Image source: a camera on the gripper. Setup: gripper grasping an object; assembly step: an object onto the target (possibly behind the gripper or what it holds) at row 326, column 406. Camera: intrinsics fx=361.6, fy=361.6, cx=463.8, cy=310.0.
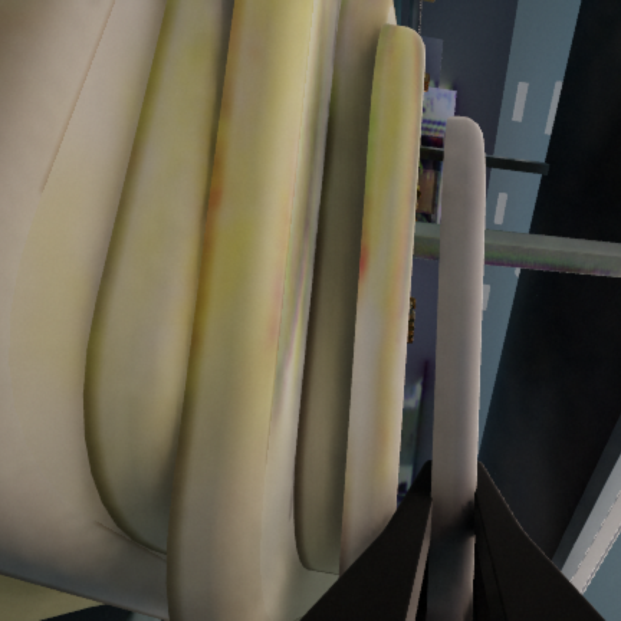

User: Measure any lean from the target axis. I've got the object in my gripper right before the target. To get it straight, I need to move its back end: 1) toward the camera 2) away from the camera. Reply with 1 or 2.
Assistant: 2
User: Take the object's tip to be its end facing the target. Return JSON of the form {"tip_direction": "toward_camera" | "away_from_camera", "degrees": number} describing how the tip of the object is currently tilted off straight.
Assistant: {"tip_direction": "away_from_camera", "degrees": 7}
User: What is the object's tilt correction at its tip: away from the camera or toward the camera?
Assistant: The tip needs 7° toward the camera.
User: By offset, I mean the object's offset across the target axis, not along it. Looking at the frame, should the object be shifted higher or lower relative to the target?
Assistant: Higher
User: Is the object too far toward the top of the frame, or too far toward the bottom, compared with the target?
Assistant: Too far toward the bottom
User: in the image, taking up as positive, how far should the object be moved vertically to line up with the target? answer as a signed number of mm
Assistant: +18.8 mm
